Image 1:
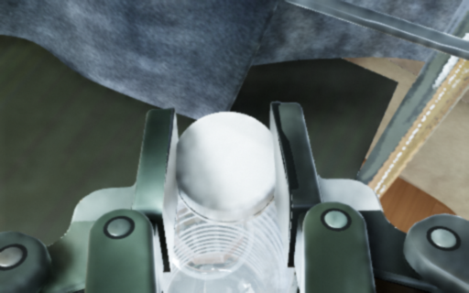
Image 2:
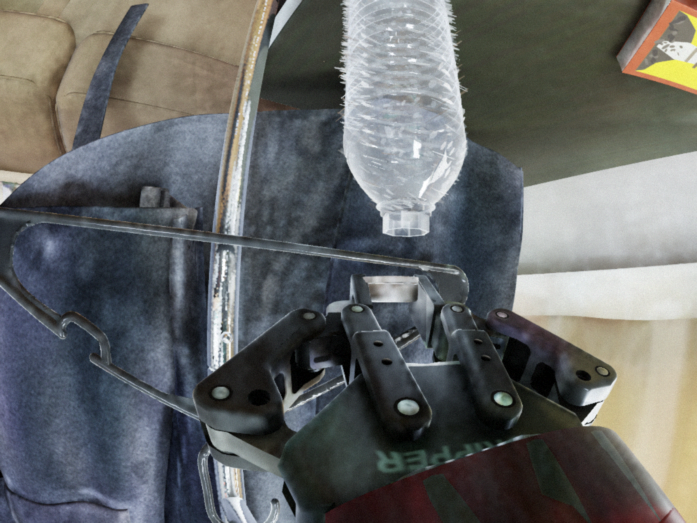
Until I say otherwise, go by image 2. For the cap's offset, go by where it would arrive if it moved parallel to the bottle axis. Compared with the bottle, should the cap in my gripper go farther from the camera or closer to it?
It should go closer to the camera.
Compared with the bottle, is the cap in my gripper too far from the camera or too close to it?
It's too far from the camera.
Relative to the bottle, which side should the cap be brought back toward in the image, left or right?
Right
